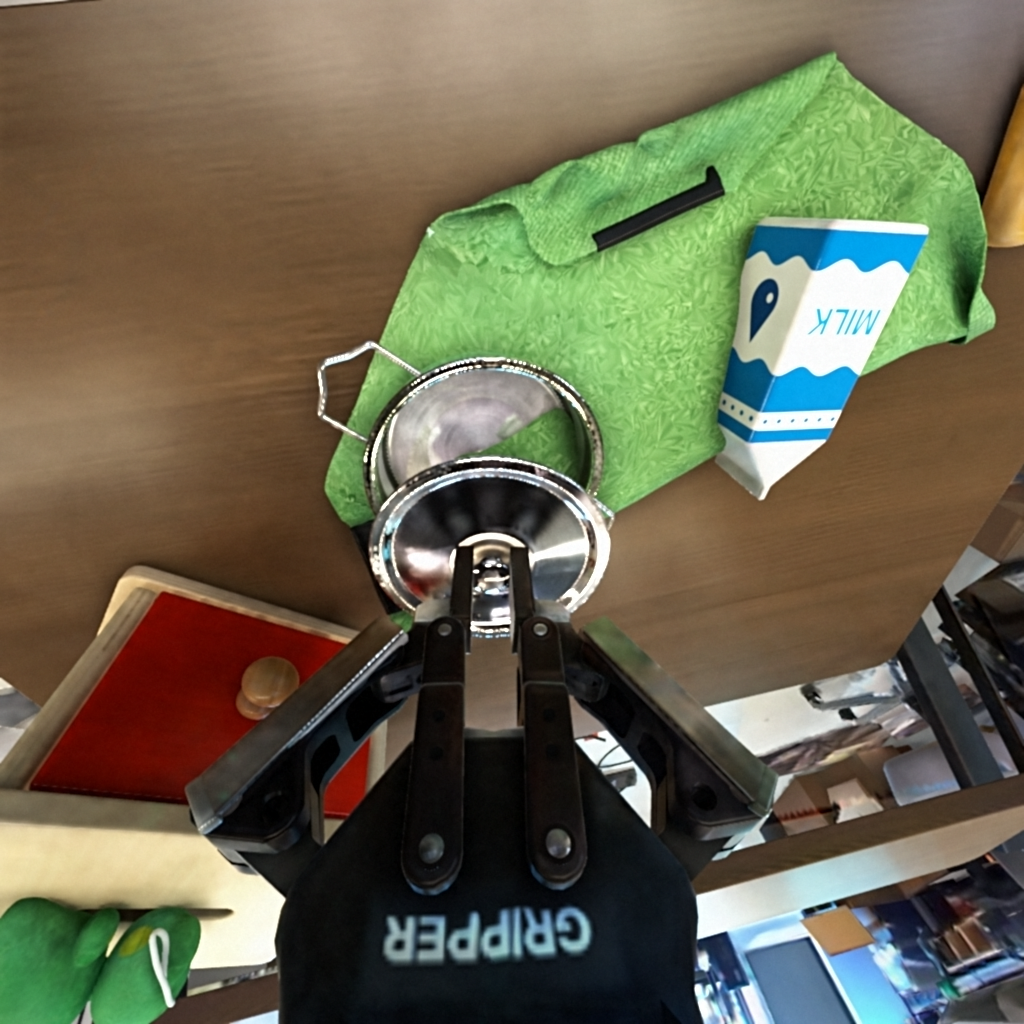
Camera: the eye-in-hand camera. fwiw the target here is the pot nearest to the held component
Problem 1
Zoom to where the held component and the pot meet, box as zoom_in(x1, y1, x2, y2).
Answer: zoom_in(270, 150, 820, 700)
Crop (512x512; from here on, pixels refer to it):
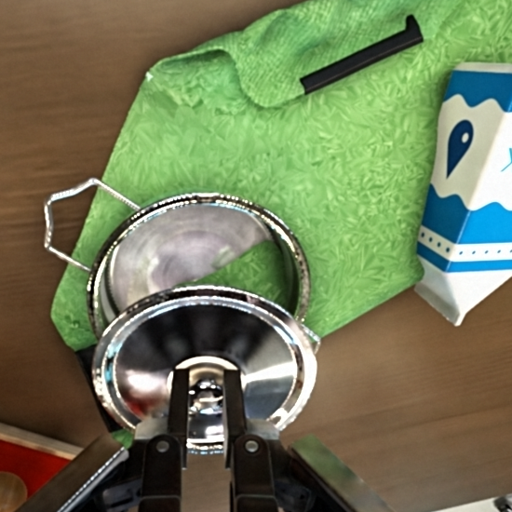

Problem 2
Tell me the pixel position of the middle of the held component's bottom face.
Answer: [205, 379]

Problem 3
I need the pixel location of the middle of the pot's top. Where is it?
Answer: [204, 307]

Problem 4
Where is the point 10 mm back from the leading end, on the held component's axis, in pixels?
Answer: [205, 395]

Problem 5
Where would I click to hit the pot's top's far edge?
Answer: [221, 389]

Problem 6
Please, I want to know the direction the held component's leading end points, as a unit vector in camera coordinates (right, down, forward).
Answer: [-0.04, -0.60, 0.80]

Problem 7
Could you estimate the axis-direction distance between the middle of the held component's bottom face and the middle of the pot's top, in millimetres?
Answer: 12.9 mm

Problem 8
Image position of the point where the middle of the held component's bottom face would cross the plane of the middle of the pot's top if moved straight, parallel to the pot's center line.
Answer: [202, 362]

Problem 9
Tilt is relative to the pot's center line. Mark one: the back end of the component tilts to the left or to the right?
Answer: left

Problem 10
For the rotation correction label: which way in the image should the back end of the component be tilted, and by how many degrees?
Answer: Right, 8.0°

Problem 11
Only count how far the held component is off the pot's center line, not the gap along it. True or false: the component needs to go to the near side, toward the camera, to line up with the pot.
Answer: True

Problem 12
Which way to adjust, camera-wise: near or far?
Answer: Near.

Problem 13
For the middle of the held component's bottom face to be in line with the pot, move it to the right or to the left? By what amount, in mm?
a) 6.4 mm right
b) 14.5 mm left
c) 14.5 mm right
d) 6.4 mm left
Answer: a

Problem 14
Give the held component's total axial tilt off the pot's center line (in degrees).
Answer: 8.0 degrees
